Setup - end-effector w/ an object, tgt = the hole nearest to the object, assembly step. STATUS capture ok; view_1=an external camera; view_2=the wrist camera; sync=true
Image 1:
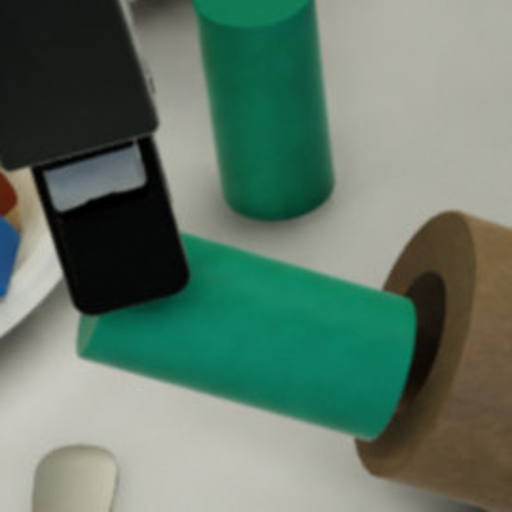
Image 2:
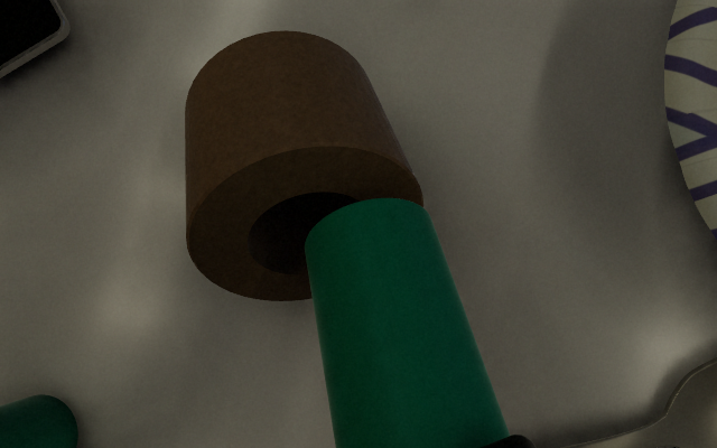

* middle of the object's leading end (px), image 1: (389, 370)
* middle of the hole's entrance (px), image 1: (411, 342)
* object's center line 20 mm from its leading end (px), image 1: (290, 341)
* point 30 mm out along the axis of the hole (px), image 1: (271, 298)
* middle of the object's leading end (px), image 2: (368, 238)
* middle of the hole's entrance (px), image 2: (312, 237)
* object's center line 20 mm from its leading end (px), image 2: (390, 322)
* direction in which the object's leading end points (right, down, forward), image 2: [-0.20, -0.80, 0.56]
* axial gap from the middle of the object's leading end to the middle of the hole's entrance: 0.0068 m
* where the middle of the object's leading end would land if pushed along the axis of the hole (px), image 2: (361, 215)
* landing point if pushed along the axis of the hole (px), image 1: (421, 379)

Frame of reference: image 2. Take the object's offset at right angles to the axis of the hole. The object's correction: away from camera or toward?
Away from the camera.

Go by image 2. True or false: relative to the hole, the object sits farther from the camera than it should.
False

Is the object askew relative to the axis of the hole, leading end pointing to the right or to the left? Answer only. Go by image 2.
right

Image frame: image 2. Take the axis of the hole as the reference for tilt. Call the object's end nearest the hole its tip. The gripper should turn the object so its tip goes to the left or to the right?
So the tip goes to the left.

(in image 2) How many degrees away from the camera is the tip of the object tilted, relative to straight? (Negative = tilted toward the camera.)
-4°

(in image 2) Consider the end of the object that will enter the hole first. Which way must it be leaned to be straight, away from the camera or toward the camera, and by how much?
Away from the camera, 4°

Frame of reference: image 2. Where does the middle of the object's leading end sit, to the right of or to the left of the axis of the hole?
right

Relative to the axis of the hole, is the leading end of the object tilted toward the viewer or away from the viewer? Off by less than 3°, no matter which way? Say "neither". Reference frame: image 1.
toward

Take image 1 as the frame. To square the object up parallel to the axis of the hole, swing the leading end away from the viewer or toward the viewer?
away
